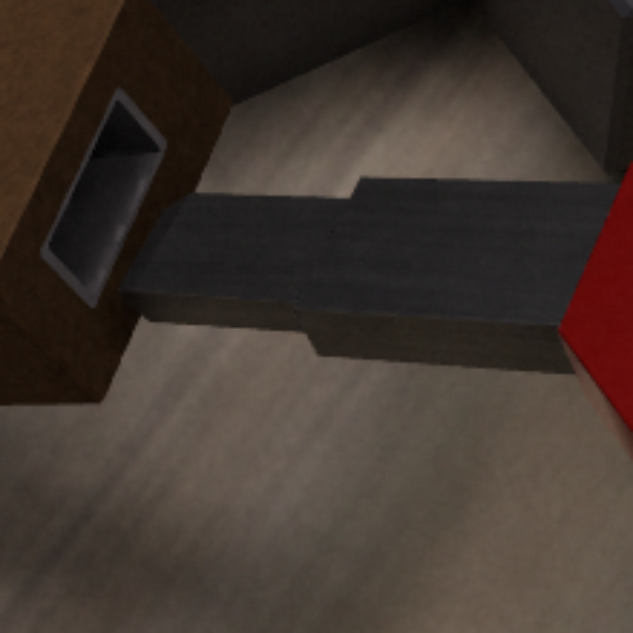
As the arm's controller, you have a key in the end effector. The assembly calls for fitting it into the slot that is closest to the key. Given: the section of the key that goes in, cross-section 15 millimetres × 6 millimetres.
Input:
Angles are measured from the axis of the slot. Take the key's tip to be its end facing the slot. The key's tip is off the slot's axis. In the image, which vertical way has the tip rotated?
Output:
Up
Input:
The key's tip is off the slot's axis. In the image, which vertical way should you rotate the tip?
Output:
Down
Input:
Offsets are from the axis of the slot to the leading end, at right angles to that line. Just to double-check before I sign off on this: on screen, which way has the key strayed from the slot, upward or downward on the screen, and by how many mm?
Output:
Downward, 5.3 mm
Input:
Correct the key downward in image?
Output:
No
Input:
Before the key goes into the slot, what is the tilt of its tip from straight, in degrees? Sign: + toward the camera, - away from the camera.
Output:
+5°
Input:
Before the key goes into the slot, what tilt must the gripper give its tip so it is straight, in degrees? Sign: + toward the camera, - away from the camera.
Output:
-5°
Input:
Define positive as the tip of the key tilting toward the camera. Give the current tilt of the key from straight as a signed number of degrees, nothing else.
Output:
5
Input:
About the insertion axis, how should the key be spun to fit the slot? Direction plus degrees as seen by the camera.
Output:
CCW 7°
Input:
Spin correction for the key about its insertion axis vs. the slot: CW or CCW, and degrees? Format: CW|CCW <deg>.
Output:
CCW 7
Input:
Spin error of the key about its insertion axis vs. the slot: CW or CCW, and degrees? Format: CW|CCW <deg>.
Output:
CW 7
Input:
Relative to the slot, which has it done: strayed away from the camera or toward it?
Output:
away
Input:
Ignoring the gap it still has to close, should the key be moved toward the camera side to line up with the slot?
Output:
Yes
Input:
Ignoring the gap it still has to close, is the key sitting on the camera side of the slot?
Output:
No
